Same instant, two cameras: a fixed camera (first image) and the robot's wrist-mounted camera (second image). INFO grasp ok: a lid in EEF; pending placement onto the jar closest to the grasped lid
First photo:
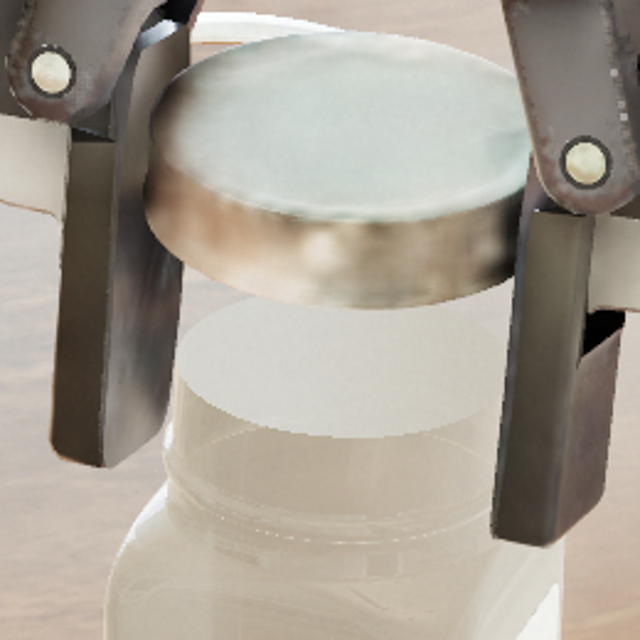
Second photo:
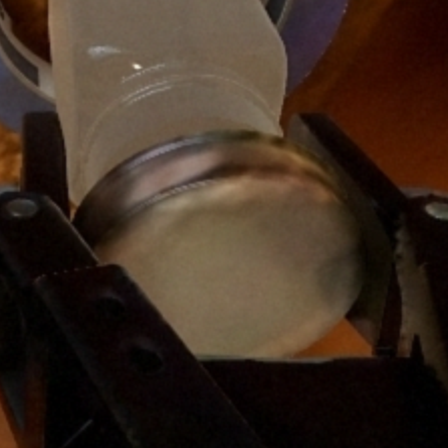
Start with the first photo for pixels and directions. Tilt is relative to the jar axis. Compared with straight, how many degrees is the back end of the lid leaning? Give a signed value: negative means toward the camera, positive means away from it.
-4°
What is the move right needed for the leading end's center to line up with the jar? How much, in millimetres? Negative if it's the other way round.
0
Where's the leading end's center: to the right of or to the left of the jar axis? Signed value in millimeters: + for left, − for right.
0
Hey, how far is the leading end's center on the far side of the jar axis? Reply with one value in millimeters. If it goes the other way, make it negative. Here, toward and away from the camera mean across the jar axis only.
+5
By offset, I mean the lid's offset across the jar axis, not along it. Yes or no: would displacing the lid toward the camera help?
Yes
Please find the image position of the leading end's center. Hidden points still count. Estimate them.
(351, 209)
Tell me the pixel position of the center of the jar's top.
(343, 359)
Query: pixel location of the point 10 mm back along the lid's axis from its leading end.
(355, 127)
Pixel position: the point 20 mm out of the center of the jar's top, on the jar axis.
(348, 193)
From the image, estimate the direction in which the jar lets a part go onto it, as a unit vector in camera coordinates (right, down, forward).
[-0.06, 0.88, 0.48]
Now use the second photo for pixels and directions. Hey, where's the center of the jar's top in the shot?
(192, 201)
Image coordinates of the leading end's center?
(205, 237)
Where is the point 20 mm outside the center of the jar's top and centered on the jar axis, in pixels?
(215, 281)
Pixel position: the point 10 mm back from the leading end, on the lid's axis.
(220, 285)
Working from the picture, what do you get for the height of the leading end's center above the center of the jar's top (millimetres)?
16
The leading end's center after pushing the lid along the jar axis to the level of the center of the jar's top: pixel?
(187, 178)
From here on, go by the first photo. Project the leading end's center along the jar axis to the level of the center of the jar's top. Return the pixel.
(348, 337)
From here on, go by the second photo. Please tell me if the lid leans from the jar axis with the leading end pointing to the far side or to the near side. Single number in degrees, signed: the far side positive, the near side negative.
-4
